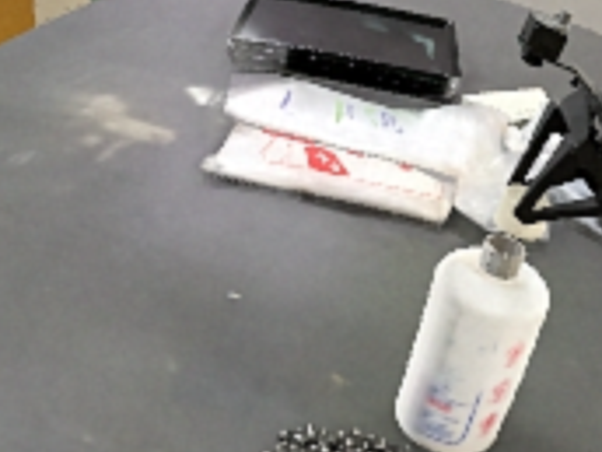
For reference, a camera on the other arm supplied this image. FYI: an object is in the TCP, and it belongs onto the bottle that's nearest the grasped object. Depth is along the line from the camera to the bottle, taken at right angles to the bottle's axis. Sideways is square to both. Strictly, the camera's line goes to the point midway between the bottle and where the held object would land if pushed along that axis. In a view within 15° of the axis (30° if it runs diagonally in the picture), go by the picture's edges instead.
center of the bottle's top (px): (505, 245)
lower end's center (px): (518, 225)
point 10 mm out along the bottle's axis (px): (509, 234)
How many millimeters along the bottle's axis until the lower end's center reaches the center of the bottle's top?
Unclear at this size: about 0 to 55 mm. A closer look would settle it.
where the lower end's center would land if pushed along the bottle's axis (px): (512, 242)
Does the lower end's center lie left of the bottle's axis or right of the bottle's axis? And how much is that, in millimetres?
Unclear from this view: probably between 2 mm right and 13 mm right. I'd look again from closer, or from another side.
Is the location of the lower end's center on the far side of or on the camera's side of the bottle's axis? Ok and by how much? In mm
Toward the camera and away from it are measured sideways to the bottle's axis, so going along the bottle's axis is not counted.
Can't tell exactly from this view: somewhere between 8 mm to the camera's side and 15 mm to the far side. A closer look or another angle would help.
